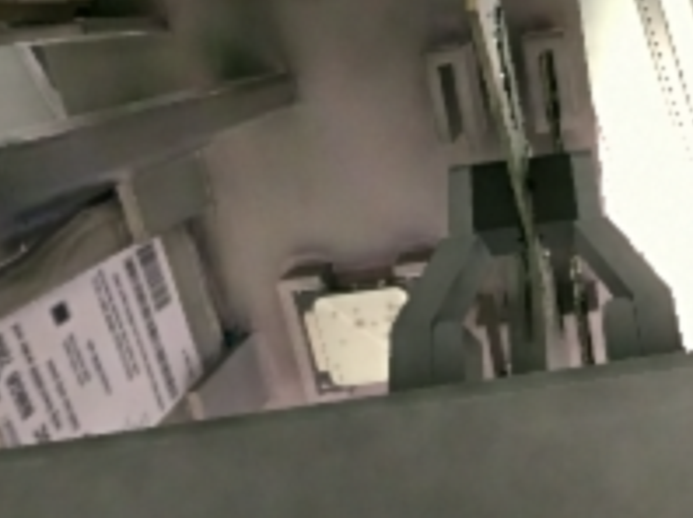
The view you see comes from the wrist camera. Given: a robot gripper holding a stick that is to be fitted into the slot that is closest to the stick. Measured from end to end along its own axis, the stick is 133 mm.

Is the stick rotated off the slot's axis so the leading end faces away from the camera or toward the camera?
away

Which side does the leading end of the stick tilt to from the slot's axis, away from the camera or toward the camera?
away

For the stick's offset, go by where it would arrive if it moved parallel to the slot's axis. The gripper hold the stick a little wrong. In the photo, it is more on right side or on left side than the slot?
Right side

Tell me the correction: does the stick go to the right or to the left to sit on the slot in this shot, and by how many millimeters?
To the left, 9 millimeters
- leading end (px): (547, 280)
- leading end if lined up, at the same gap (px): (522, 288)
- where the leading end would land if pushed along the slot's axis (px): (549, 287)
